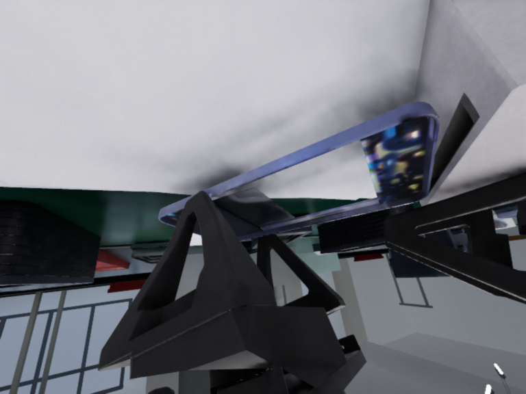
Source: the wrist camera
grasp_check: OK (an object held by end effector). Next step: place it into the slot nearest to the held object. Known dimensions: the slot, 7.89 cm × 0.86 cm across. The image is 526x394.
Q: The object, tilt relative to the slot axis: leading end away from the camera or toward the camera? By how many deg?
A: 1 deg toward

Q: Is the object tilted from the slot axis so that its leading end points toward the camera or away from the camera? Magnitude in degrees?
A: 1 deg toward

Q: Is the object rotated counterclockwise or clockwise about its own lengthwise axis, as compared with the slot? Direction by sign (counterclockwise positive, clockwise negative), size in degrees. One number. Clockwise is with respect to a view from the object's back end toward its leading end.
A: 11

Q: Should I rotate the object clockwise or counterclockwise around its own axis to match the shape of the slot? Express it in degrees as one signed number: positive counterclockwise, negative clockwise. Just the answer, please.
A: -11
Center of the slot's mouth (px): (439, 162)
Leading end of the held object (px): (430, 160)
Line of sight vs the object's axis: 77 deg
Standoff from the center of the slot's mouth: 3.0 mm
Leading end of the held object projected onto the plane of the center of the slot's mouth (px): (438, 158)
